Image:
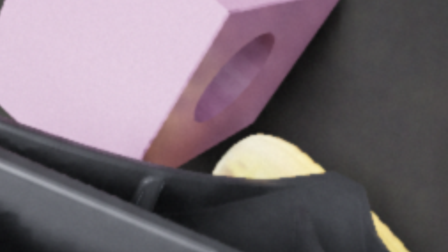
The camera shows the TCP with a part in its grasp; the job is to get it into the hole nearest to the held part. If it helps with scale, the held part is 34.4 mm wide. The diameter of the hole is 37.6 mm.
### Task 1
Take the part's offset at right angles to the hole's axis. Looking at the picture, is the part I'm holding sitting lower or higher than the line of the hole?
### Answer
lower

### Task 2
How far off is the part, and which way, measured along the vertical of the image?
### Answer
21.1 mm toward the bottom

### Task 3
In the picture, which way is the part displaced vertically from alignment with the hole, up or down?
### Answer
Down

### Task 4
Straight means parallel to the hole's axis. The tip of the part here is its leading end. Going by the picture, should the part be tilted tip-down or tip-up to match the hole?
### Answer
tip-up

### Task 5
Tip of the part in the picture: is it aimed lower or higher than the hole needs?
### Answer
lower

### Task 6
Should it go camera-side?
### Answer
Yes.

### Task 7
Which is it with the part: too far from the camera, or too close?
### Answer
Too far from the camera, 5.4 mm.

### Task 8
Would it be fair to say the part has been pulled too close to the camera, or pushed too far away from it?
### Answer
pushed
